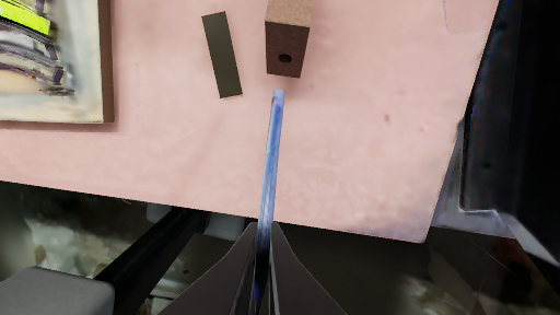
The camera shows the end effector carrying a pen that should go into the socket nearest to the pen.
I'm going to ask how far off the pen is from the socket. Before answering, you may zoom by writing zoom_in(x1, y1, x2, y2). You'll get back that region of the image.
zoom_in(230, 20, 350, 140)
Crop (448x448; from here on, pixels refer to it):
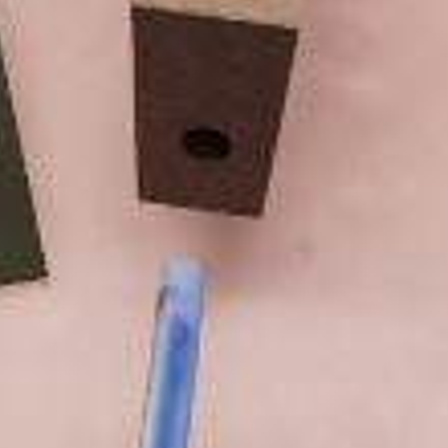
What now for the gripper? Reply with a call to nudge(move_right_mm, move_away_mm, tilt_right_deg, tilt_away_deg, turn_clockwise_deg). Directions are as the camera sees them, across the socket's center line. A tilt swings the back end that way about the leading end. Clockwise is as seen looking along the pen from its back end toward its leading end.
nudge(0.4, -3.1, -3, 4, 0)
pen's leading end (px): x=182, y=272
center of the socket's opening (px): x=205, y=144
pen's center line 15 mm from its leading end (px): x=174, y=353
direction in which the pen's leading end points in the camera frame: [0.08, -0.94, 0.34]
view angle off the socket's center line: 52°
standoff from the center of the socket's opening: 22.4 mm
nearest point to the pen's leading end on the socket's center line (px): x=187, y=262
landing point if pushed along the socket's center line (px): x=201, y=156
